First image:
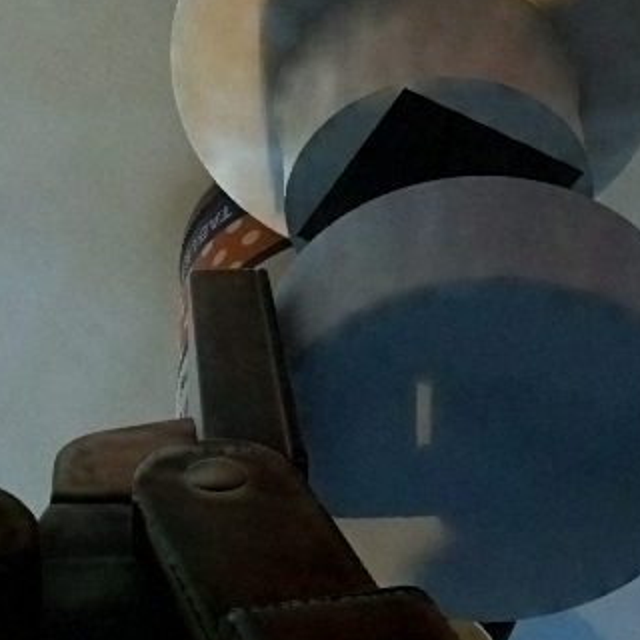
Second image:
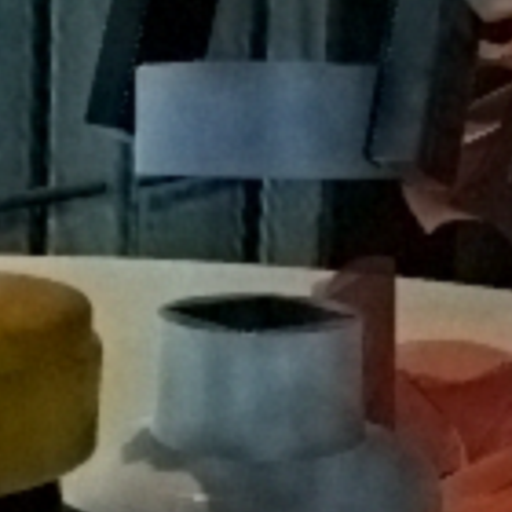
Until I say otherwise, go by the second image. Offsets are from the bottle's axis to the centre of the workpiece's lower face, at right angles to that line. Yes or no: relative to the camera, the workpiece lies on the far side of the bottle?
No

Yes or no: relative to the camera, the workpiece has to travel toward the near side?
No

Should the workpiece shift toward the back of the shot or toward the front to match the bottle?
Toward the back

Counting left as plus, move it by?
1.0 mm

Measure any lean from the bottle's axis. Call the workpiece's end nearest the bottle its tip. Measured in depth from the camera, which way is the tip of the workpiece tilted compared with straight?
Toward the camera

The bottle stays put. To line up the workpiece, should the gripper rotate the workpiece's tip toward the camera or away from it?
Rotate the tip 4° away from the camera.
